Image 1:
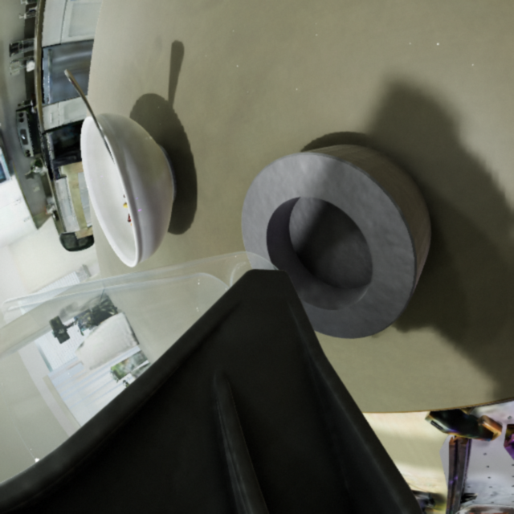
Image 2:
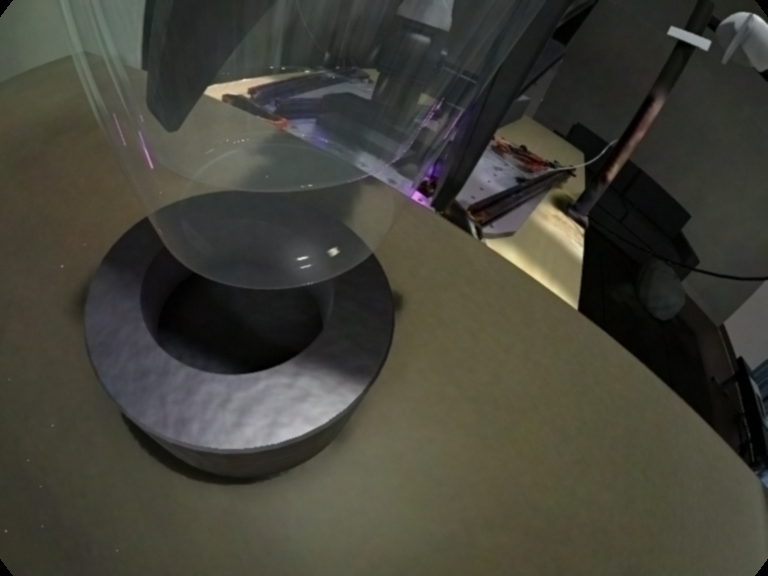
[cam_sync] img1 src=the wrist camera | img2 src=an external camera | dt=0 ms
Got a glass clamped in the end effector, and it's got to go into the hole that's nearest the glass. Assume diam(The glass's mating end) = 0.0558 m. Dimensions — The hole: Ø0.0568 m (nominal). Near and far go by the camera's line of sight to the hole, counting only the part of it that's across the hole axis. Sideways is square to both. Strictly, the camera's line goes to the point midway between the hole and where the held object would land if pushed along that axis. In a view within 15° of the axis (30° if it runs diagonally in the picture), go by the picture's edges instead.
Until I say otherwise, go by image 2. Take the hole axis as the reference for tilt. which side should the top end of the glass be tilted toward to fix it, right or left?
right

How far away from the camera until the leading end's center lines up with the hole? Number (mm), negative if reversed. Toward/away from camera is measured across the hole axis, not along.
4.4

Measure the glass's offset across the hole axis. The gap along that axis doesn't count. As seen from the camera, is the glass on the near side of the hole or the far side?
near

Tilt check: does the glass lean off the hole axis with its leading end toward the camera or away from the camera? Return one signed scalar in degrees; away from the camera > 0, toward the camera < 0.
5.0

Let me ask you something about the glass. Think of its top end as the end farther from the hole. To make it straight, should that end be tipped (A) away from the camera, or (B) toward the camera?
A
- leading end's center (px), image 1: (261, 308)
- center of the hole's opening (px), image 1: (313, 257)
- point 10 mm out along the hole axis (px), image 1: (301, 267)
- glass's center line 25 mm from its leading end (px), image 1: (210, 338)
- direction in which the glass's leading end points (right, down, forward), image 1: [0.74, -0.33, 0.59]
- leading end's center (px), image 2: (275, 193)
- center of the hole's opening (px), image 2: (235, 281)
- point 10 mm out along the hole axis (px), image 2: (234, 256)
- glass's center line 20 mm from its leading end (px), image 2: (279, 104)
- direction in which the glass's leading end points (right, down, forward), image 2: [-0.24, 0.57, 0.79]
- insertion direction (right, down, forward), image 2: [-0.29, 0.64, 0.71]
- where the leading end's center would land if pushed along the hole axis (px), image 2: (267, 293)
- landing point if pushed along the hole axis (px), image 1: (306, 271)

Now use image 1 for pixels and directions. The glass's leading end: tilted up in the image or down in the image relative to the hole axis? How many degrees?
6.8° down

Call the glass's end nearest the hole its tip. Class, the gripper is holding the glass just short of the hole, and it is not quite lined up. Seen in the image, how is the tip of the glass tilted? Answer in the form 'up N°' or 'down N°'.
down 6.8°

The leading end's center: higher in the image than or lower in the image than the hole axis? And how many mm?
2.8 mm lower

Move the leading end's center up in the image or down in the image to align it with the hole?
up
